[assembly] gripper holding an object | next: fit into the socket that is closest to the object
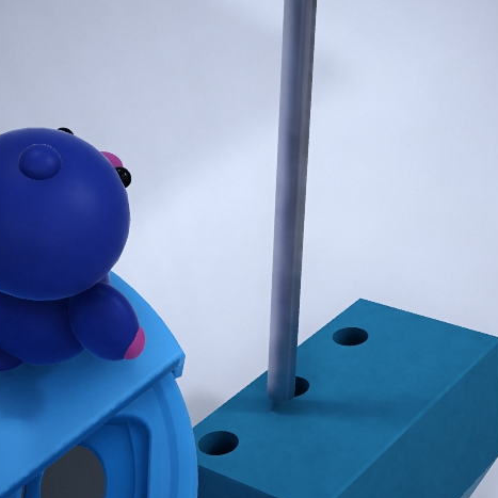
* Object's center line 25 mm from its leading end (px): [289, 294]
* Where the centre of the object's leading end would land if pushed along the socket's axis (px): [281, 406]
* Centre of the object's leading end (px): [280, 394]

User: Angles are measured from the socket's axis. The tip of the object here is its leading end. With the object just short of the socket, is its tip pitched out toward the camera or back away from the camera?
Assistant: Back away from the camera

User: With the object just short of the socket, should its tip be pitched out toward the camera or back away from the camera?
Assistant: Out toward the camera

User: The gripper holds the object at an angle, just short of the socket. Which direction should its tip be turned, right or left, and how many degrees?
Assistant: Right, 8.6 degrees
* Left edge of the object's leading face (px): [266, 393]

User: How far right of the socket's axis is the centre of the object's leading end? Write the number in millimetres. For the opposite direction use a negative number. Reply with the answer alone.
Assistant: -1.9

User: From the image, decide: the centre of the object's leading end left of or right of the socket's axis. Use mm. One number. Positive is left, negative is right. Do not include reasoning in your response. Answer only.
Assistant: 1.9
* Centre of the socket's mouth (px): [288, 386]
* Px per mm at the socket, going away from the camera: 2.5
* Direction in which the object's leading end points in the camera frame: [-0.07, 0.87, 0.48]

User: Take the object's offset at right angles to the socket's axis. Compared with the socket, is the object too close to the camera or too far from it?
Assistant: Too close

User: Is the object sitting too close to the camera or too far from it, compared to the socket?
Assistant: Too close
